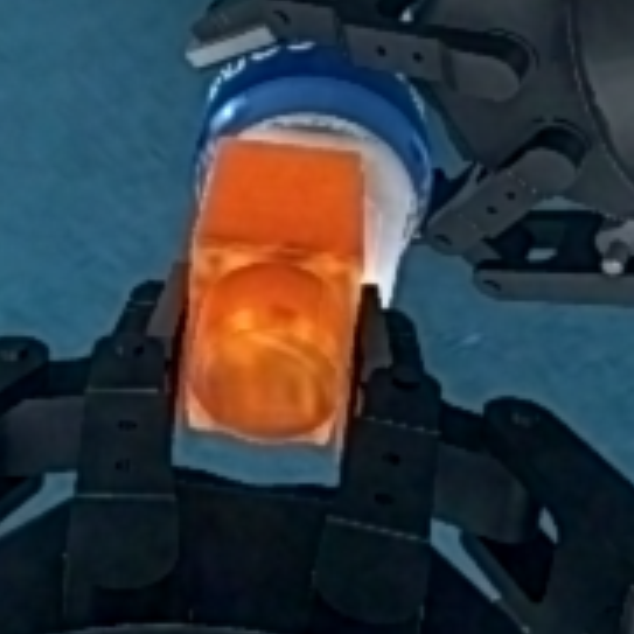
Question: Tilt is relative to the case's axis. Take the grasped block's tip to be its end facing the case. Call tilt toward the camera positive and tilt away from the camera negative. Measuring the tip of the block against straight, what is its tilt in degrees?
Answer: -5°

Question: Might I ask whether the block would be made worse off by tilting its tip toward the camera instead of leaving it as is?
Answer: No

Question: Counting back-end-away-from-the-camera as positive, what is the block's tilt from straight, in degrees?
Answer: -5 degrees

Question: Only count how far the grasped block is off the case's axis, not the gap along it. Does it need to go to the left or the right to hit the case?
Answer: right

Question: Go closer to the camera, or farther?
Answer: Farther.

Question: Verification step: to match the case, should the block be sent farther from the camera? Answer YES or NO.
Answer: YES

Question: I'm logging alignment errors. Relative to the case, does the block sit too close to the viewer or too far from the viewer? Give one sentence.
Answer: It sits too close to the viewer.
